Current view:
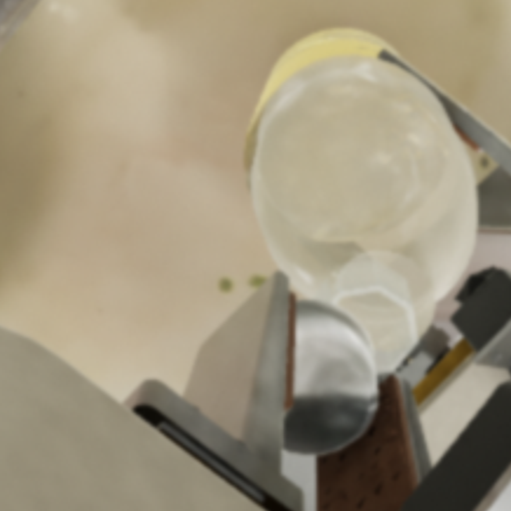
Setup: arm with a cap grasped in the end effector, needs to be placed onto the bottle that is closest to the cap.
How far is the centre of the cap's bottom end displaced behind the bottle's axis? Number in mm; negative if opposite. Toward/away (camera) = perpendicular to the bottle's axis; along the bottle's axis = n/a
3.4

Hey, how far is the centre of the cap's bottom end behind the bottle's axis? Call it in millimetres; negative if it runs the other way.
3.4

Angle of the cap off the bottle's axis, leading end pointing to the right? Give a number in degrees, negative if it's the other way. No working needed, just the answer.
1

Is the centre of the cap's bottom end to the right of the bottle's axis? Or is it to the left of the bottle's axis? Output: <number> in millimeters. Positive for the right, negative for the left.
-14.0

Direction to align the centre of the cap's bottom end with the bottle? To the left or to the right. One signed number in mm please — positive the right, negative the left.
14.0

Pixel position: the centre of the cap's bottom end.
(309, 358)

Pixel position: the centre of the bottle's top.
(367, 333)

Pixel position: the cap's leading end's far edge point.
(314, 412)

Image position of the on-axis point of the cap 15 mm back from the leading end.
(308, 391)

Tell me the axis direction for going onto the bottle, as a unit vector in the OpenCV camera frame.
[0.01, -0.49, 0.87]

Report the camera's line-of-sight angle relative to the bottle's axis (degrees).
27

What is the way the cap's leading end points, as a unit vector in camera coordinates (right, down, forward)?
[0.02, -0.49, 0.87]

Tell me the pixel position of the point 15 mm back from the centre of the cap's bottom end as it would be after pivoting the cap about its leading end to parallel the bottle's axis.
(309, 391)

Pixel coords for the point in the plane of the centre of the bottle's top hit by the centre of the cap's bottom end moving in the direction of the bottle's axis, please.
(309, 350)

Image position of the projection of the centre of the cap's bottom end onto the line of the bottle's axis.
(368, 341)
